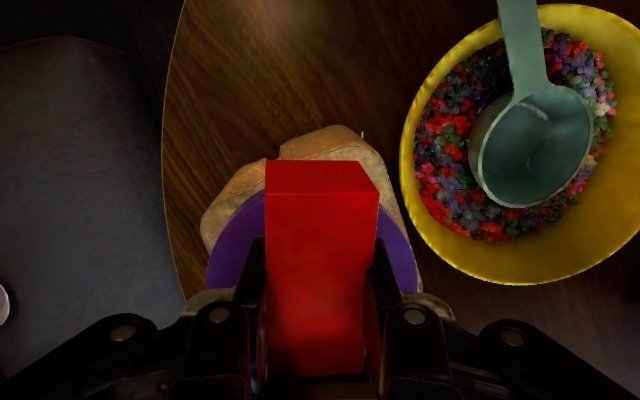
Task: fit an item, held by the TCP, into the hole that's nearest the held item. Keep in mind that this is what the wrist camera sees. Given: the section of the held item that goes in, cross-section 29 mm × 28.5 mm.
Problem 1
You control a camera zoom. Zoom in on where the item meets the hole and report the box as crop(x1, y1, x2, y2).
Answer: crop(120, 70, 450, 400)
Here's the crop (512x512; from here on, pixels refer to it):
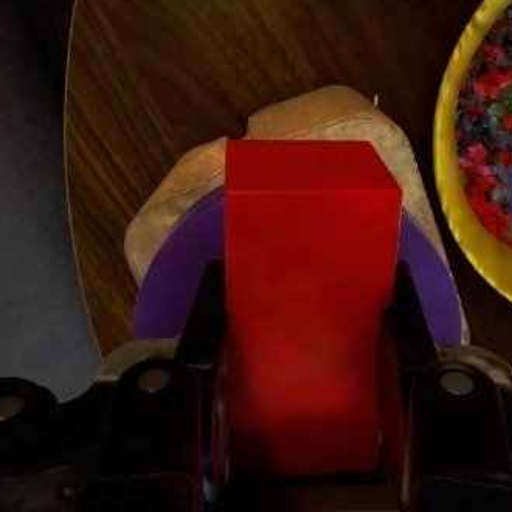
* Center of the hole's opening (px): (306, 436)
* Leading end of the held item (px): (297, 426)
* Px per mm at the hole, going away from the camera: 2.8
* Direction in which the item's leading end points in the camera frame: [-0.04, 0.93, 0.37]
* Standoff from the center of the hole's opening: 0.002 m
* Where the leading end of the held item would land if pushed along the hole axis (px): (297, 436)
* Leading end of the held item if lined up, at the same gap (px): (306, 426)
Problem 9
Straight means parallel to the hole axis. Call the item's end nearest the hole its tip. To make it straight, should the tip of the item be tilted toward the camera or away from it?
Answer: The tip should be tilted 7° toward the camera.
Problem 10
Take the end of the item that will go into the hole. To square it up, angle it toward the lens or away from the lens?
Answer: Toward the lens
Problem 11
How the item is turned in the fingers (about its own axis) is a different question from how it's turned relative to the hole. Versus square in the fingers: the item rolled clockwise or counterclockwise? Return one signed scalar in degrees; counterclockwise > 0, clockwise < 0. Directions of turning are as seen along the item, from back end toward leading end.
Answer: 6
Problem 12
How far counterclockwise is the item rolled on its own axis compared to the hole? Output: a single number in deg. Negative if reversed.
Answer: 4
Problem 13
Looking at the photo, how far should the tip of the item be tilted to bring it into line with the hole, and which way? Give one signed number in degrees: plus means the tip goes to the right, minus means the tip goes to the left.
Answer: 2°
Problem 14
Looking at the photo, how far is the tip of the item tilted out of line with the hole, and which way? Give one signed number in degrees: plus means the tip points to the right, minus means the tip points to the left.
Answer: -2°
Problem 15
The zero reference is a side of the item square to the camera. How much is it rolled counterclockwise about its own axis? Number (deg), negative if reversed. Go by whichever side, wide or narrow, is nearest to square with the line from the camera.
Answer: 7
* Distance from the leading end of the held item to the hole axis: 0.002 m
